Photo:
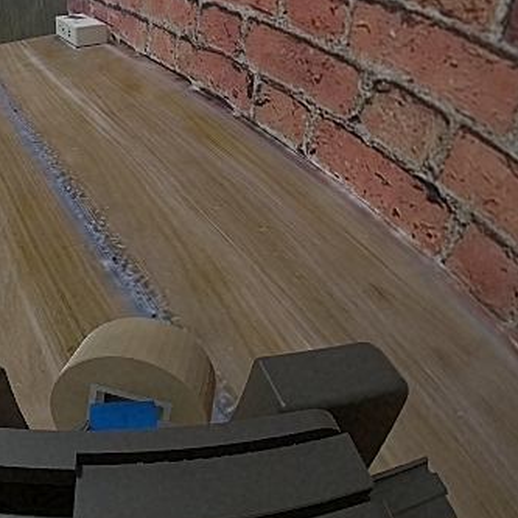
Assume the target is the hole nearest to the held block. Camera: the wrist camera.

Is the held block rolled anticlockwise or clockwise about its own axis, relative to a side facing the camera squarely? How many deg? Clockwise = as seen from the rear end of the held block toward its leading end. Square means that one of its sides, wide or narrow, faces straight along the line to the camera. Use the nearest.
1° clockwise
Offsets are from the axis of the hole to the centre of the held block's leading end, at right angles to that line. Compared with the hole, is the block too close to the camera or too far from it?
Too close
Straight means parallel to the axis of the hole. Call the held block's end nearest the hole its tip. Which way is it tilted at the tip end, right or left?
left
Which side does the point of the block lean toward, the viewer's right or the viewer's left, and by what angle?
The viewer's left, 18°
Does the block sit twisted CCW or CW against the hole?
It sits twisted 8° CCW.
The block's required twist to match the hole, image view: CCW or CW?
CW
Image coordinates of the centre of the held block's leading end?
[122, 424]
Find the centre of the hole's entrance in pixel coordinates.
[125, 423]
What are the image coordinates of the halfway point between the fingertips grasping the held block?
[120, 428]
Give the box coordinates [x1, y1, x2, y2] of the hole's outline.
[90, 390, 164, 453]
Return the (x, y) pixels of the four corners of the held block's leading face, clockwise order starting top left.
[89, 402], [154, 399], [153, 443], [92, 446]
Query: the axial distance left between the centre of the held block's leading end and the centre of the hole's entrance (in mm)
5
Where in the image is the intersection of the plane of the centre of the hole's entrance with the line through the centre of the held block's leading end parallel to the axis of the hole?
[125, 417]
